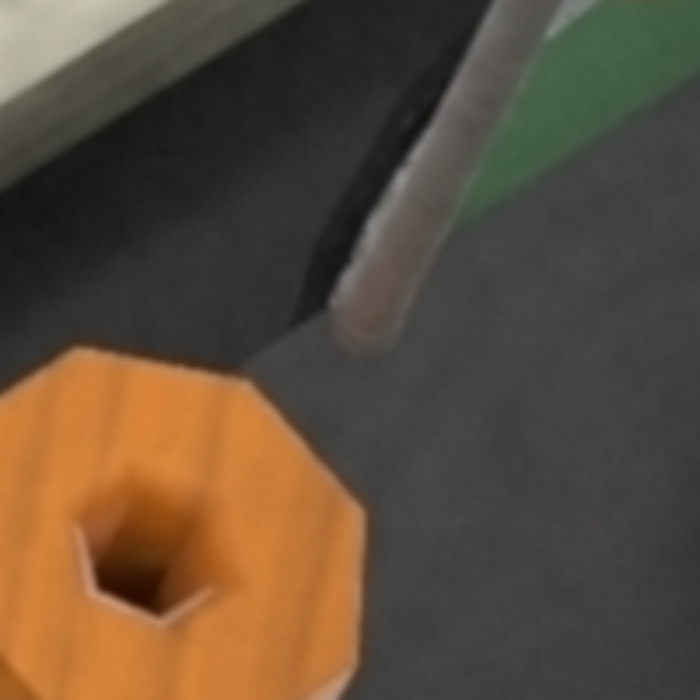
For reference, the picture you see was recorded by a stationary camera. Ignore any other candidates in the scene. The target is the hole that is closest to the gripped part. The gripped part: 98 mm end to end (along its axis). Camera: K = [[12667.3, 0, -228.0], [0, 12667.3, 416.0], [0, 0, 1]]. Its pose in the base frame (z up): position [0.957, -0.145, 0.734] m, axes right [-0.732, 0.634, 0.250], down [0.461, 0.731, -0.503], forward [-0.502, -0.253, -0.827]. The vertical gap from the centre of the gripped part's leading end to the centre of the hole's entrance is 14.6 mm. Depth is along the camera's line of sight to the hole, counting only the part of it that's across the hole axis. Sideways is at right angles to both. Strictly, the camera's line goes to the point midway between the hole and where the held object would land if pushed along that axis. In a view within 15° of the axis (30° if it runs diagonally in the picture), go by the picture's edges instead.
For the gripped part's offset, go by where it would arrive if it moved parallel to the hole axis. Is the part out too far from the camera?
Yes
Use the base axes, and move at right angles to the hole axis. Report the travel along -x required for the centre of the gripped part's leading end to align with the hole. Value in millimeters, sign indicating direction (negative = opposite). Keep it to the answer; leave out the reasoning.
-8.1
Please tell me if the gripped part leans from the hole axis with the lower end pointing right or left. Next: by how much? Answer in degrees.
Right, 1°
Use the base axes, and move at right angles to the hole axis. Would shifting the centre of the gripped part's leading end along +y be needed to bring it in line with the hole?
No
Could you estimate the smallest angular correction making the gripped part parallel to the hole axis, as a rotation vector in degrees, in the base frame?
[1, -5, 0]
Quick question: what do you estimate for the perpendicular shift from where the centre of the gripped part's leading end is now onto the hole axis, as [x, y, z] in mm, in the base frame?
[8.1, -0.7, 0.0]
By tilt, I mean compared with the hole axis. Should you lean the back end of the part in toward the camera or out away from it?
away
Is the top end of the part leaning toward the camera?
Yes
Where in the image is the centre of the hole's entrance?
(152, 545)
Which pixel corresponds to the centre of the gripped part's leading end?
(359, 335)
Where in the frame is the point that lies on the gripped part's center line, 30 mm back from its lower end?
(505, 48)
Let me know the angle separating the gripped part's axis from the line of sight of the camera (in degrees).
31°
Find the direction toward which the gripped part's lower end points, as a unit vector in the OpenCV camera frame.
[-0.19, 0.45, 0.87]
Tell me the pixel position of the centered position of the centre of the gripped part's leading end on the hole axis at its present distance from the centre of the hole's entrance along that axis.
(233, 400)
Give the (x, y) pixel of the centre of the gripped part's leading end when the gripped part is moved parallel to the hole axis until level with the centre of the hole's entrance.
(276, 481)
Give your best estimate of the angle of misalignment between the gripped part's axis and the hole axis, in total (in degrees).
5°
